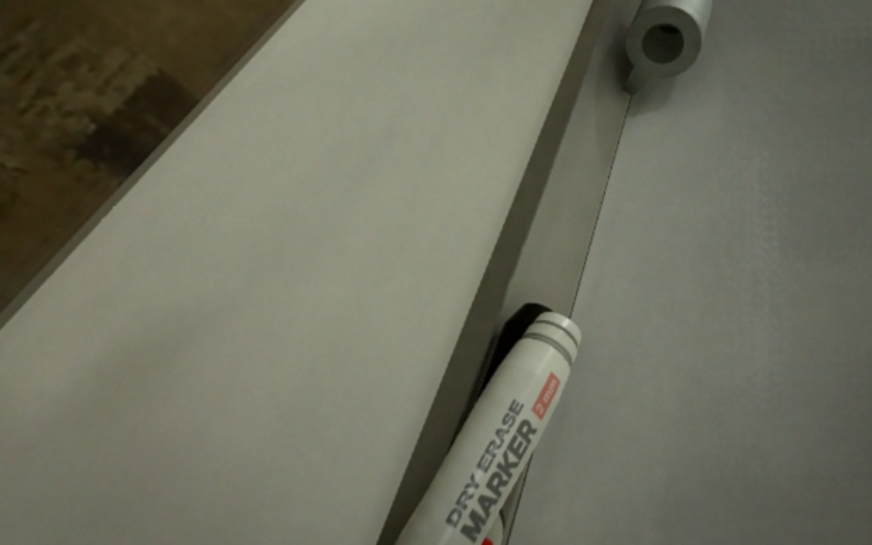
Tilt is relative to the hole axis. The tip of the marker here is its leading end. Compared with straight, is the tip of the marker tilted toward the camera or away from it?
The tip is tilted 4° away from the camera.
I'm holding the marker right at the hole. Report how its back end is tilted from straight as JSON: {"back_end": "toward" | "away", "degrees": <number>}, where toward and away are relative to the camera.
{"back_end": "toward", "degrees": 4}
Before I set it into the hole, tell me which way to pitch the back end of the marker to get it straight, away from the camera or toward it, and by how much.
Away from the camera by 4°
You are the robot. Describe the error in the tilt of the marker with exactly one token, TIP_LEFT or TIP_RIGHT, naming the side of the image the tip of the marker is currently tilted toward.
TIP_RIGHT
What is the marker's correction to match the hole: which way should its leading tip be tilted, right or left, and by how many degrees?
Left, 8 degrees
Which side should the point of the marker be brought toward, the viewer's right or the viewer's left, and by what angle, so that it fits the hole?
The viewer's left, 8°
